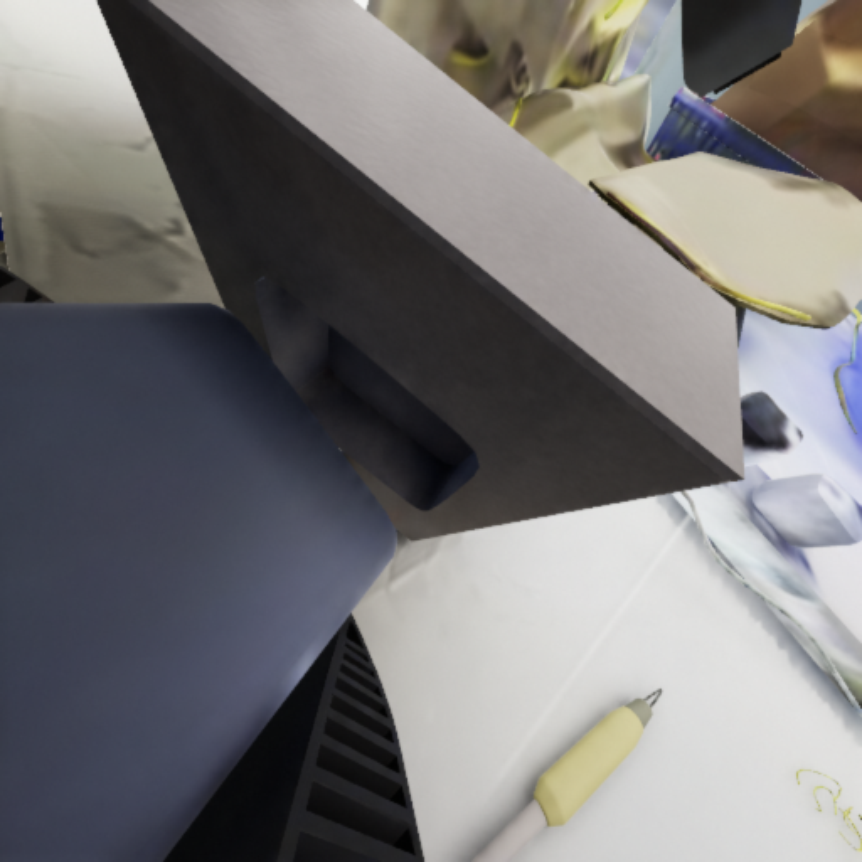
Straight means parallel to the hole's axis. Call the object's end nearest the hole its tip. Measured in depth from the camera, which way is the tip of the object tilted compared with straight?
Away from the camera
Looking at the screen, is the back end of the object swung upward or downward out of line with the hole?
upward
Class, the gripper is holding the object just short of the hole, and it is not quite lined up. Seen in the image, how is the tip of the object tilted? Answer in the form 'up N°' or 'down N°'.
down 13°
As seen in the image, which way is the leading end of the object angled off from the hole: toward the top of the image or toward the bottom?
bottom
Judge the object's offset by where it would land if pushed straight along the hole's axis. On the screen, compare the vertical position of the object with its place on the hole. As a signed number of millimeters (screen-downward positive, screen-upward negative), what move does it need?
+4.4 mm
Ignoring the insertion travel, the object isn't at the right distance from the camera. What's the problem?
It's too far from the camera.
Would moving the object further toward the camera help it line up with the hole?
Yes
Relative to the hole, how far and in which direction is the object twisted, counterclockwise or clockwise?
It's twisted 8° clockwise.
